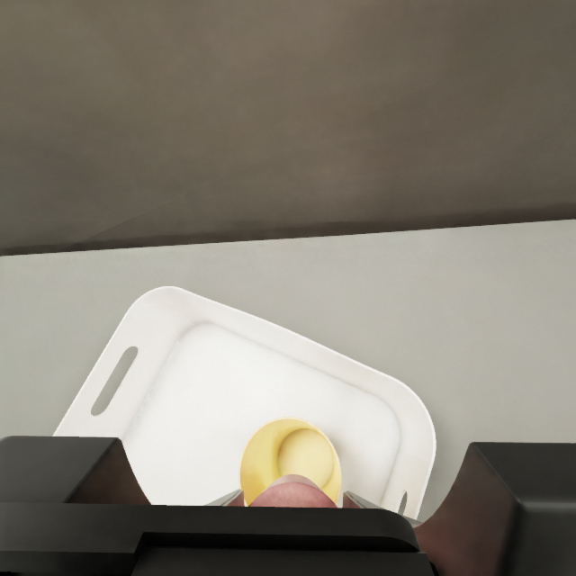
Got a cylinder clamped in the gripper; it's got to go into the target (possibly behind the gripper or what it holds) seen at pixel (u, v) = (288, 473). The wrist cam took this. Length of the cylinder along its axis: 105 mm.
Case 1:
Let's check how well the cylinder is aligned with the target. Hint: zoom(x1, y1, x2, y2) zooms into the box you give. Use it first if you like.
zoom(180, 276, 480, 576)
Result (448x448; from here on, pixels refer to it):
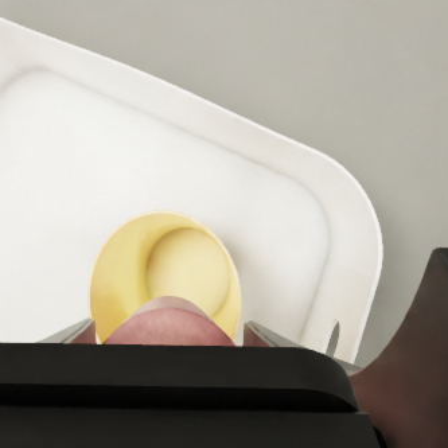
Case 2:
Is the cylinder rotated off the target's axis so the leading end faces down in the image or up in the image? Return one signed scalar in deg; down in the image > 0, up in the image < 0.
8
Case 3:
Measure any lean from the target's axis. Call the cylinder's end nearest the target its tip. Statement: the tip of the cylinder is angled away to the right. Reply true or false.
false
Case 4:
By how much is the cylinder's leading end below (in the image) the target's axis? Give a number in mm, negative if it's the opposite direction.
19.4
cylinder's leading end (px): (169, 354)
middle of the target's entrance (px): (161, 295)
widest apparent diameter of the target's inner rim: 174 px
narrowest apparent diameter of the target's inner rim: 147 px
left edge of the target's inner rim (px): (89, 292)
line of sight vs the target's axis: 15 degrees
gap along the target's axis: 18.5 mm
